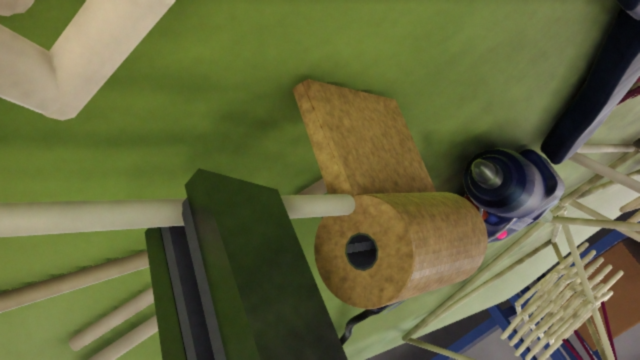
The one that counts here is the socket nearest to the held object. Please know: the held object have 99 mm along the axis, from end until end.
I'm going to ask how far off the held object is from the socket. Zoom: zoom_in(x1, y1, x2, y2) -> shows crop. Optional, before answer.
zoom_in(210, 60, 440, 290)
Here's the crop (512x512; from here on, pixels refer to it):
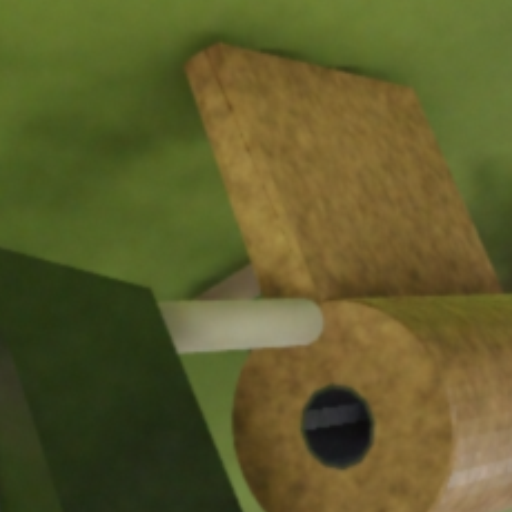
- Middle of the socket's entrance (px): (337, 426)
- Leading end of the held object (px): (308, 321)
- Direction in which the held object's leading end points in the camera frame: [0.62, 0.00, 0.78]
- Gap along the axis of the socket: 1.7 mm
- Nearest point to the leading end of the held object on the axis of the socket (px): (328, 428)
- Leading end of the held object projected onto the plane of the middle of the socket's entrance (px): (317, 321)
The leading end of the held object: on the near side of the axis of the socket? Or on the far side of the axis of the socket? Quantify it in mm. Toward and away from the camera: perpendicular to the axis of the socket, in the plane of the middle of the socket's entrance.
0.8 mm to the far side
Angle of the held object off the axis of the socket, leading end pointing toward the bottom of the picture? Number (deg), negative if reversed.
0.5
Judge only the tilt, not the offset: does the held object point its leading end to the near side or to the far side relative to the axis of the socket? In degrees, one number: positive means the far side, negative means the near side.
-5.8
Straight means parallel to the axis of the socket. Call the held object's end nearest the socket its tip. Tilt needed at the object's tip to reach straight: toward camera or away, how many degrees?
Away, 5.8°
